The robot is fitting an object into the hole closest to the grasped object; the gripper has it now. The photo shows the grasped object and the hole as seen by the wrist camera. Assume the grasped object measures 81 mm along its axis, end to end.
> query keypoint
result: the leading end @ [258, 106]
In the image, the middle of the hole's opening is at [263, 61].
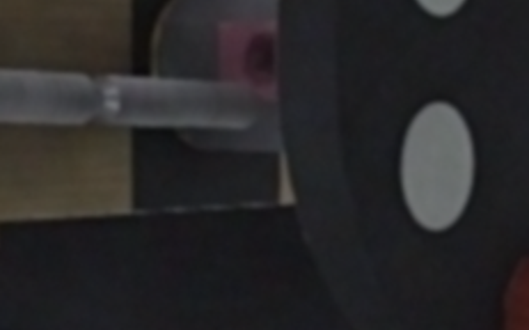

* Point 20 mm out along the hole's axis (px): [164, 56]
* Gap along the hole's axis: 3.0 mm
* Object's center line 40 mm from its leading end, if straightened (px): [42, 103]
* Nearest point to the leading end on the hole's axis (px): [249, 60]
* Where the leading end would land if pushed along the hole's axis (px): [272, 106]
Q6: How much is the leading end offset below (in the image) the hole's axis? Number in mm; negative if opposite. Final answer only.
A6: 6.4
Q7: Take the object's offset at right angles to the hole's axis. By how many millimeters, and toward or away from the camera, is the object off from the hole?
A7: 1.8 mm toward the camera.
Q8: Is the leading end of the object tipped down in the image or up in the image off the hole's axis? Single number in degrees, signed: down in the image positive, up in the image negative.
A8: 1
